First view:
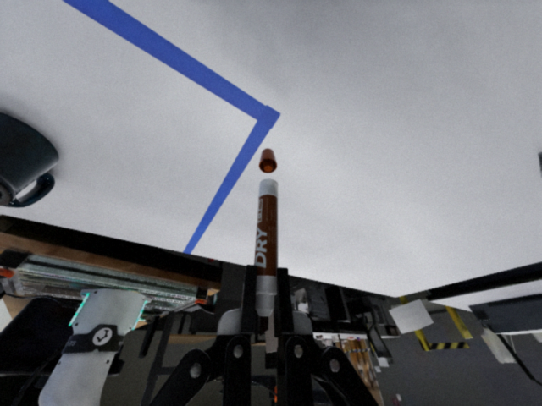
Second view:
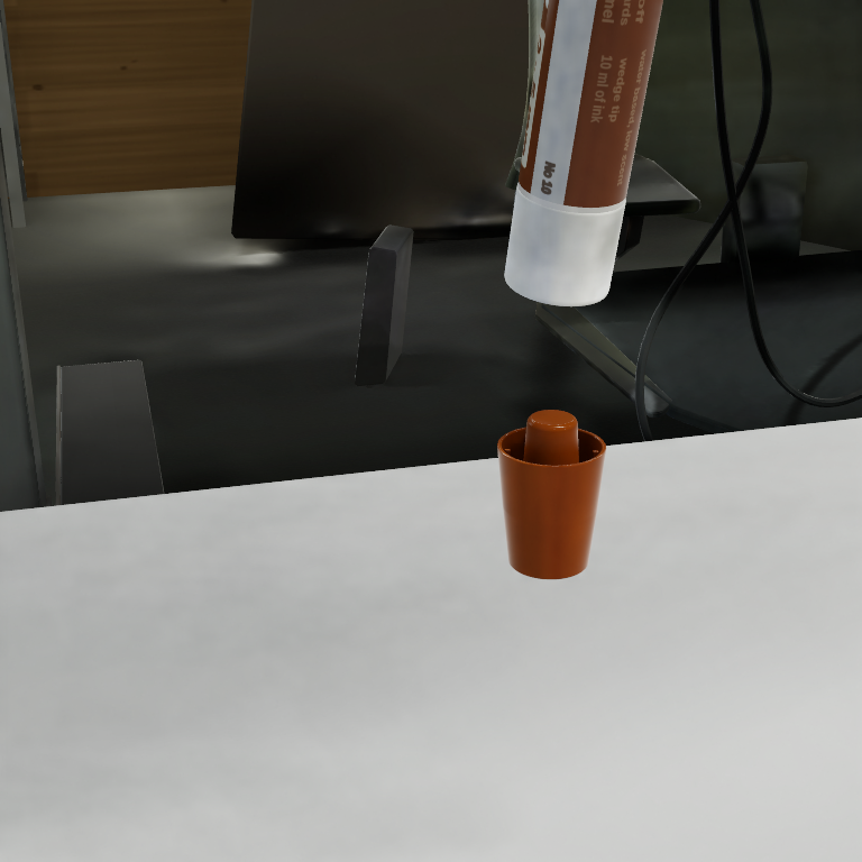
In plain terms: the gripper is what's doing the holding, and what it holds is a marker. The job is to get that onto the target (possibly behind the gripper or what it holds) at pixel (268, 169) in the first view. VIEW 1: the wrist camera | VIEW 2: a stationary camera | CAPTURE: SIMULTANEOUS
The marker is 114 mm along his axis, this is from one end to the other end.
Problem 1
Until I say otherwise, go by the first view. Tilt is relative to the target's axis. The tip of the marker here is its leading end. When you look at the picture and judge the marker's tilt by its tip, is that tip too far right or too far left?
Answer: The tip is too far right.

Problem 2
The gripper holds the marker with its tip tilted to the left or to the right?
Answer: The tip is tilted to the right.

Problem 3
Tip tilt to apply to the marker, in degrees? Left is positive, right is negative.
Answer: +3°

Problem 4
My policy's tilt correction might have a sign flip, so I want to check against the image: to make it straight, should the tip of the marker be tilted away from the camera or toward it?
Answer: The tip should be tilted away from the camera.

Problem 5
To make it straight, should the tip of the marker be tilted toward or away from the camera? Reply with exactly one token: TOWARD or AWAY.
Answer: AWAY

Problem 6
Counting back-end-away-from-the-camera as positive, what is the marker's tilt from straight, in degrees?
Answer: 11 degrees
